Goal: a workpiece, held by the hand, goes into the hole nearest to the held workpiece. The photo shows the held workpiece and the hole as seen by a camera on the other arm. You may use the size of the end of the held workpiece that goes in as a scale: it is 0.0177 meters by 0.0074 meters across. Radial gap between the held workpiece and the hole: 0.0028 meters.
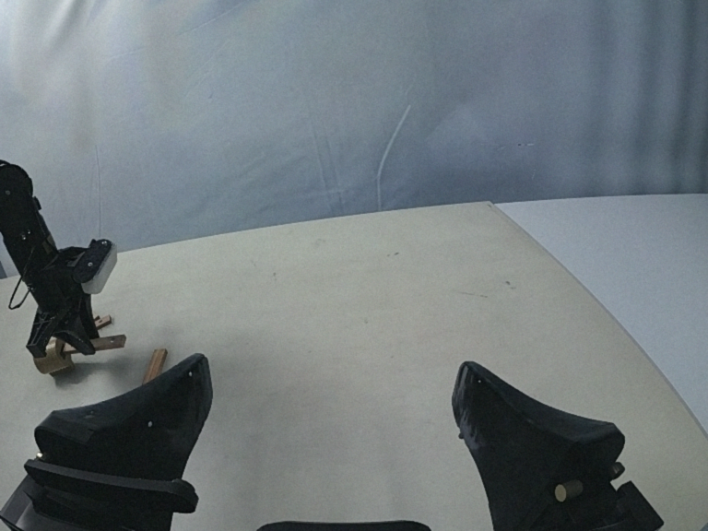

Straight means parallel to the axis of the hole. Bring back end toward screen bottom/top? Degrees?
Toward screen top, 8°
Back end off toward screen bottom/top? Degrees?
Toward screen bottom, 8°
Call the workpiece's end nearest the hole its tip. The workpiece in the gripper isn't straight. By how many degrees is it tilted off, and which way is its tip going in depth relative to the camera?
11°, tip away from the camera
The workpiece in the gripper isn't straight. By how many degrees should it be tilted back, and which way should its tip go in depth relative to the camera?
11°, tip toward the camera
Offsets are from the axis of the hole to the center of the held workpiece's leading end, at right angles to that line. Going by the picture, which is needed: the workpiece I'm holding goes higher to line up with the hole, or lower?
lower
